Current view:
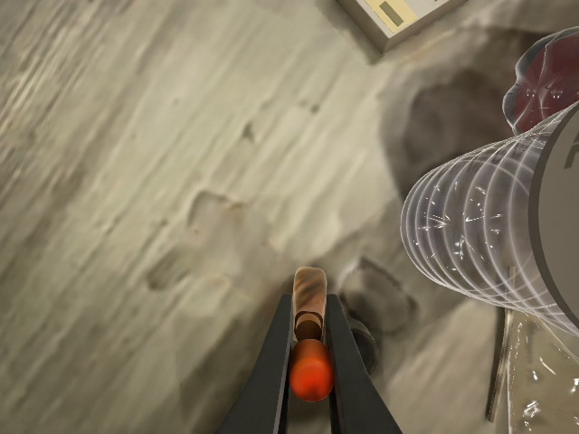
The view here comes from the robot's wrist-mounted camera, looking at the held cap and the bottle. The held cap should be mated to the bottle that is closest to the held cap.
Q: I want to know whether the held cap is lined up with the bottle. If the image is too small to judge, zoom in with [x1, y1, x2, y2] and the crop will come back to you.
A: [280, 300, 380, 400]
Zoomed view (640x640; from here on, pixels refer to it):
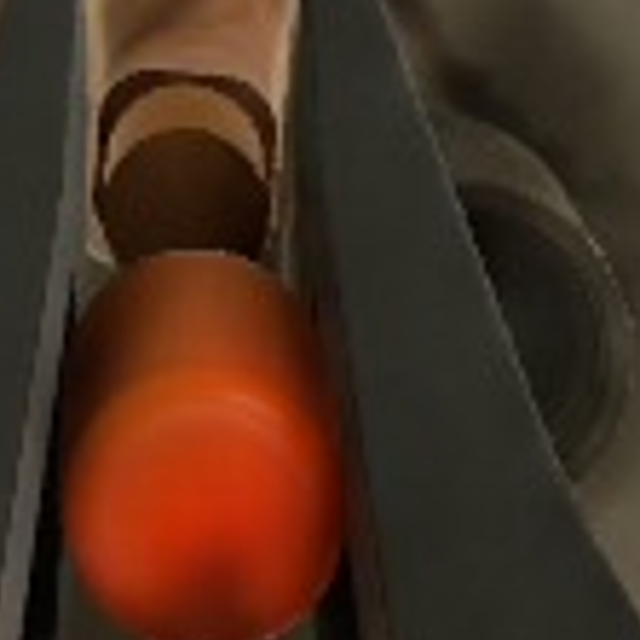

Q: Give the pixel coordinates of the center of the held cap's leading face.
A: (196, 373)

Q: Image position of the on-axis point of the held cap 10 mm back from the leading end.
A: (202, 480)

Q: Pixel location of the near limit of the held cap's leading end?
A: (194, 239)

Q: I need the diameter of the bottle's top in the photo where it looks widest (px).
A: 174

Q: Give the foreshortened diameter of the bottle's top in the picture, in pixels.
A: 167

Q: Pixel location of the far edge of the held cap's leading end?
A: (197, 507)

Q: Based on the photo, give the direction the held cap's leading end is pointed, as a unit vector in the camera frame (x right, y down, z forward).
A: [0.04, -0.02, 1.00]

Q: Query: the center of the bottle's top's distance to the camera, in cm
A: 12.2 cm

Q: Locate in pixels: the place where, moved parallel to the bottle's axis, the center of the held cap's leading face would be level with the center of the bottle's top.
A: (193, 257)

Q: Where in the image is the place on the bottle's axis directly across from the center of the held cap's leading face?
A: (186, 322)

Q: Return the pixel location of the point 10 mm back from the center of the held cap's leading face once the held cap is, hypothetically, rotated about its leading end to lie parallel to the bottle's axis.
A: (197, 465)

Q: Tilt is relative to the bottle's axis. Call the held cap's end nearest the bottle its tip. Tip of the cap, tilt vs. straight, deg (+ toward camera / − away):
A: 3°

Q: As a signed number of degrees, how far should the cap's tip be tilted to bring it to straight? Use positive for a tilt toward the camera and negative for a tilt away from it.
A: -3°

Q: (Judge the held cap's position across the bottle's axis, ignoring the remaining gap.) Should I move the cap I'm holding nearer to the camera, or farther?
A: I should move it nearer.

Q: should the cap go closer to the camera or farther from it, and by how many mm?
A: closer to the camera, 2.4 mm

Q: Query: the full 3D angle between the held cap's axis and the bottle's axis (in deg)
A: 4
